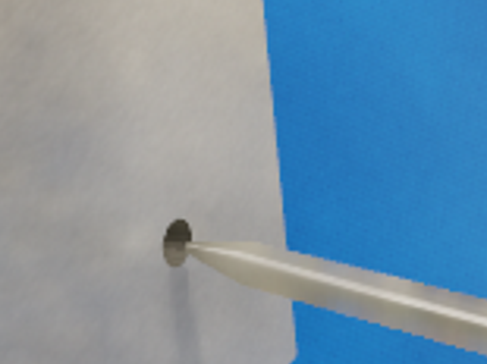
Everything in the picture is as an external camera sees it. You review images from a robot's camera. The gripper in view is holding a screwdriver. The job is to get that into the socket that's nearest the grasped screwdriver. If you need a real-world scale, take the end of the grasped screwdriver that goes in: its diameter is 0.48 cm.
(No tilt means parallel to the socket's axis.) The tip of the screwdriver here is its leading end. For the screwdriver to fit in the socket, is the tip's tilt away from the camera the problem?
Yes
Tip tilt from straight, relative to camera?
9° away from the camera.
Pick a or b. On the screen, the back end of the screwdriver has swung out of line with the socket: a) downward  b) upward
a
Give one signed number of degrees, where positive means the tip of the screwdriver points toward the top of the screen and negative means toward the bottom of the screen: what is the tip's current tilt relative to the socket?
5
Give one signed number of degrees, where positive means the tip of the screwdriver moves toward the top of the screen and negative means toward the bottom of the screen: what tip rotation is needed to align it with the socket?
-5
